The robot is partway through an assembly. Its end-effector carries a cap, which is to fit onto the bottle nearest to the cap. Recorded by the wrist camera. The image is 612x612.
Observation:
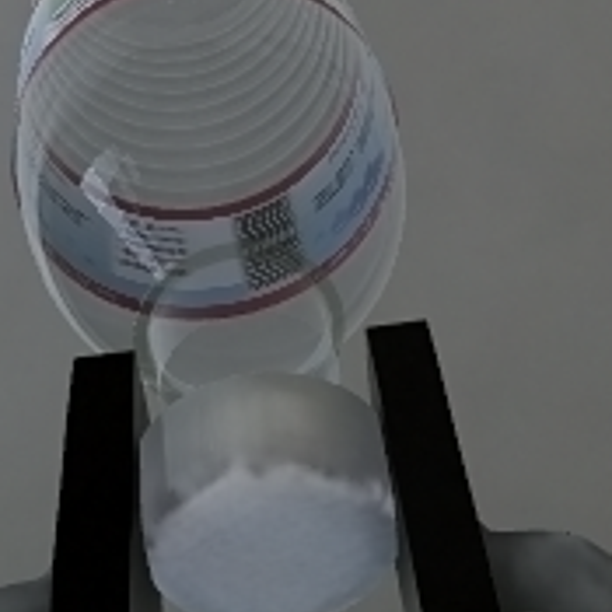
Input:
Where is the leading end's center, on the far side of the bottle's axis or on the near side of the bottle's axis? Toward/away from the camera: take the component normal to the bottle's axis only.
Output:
near side
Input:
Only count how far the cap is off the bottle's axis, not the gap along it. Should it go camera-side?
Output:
No.
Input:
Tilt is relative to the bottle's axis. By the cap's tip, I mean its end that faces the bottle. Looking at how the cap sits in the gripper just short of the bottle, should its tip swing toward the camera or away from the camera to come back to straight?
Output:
Its tip should swing 7.1° away from the camera.
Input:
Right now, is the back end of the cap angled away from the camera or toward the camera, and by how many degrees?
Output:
Away from the camera, 7.1 degrees
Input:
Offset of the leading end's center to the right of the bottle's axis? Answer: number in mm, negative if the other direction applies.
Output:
-0.1
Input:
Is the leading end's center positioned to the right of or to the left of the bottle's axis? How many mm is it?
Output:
left, 0.1 mm
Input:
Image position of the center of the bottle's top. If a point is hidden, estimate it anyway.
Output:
(249,387)
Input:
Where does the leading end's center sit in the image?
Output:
(263,460)
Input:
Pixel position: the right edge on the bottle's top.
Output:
(340,369)
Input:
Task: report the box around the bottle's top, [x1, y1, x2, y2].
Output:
[158, 311, 340, 459]
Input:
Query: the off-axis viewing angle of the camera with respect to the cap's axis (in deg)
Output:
50.1°
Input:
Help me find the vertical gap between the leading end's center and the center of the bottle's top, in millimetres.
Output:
14.8 mm
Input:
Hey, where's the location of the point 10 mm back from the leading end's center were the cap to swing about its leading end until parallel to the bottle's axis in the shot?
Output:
(275,530)
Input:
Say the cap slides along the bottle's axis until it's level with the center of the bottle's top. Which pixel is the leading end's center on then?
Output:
(246,373)
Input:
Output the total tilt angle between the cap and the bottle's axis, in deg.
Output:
8.0°
